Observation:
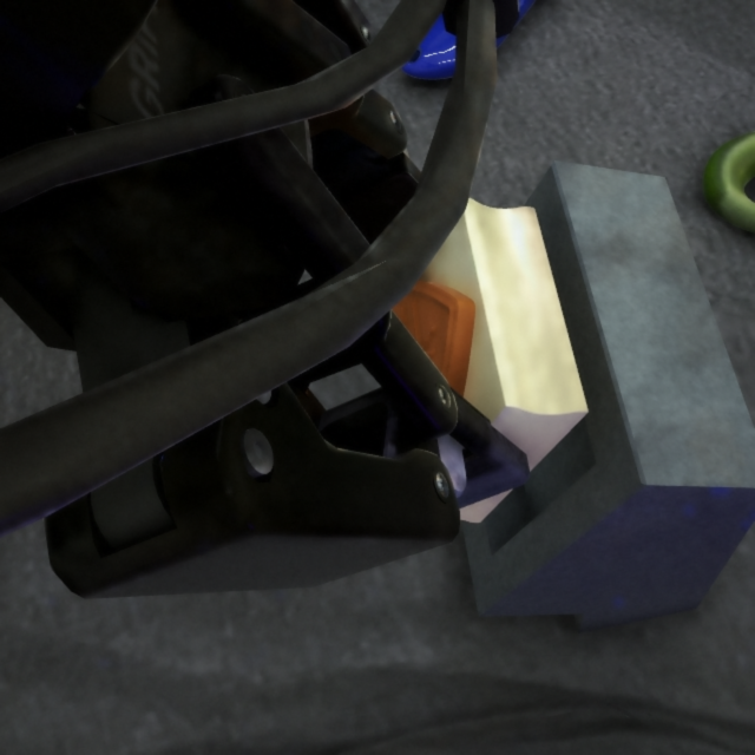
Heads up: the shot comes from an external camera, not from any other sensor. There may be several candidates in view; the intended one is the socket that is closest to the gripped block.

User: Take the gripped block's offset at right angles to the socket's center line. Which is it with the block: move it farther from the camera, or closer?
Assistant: Move it farther from the camera, 13.7 mm.
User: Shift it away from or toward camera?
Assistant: Away
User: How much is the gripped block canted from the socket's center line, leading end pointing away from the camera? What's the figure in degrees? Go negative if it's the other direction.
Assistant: 0
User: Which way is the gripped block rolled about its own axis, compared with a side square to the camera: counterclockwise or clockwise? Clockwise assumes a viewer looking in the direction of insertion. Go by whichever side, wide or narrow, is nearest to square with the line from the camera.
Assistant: Counterclockwise
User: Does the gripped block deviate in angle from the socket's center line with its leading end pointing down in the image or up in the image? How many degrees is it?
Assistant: Down, 1°
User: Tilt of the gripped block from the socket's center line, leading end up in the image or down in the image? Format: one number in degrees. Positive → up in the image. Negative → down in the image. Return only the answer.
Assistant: -1
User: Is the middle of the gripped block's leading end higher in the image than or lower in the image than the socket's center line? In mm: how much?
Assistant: Higher, 9.6 mm
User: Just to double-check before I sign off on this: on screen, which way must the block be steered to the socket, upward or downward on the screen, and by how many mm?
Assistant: Downward, 9.6 mm
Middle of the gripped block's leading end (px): [507, 369]
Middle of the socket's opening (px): [516, 412]
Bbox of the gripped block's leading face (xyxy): [446, 206, 589, 523]
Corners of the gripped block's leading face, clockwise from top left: [535, 206], [589, 412], [480, 523], [446, 338]
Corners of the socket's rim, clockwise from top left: [543, 259], [596, 463], [491, 556], [456, 374]
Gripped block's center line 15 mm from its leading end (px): [445, 364]
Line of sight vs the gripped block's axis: 63°
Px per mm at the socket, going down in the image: 4.2
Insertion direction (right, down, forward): [0.94, 0.06, 0.34]
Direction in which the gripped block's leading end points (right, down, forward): [0.94, 0.08, 0.34]
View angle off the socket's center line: 62°
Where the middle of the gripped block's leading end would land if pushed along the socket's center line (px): [547, 372]
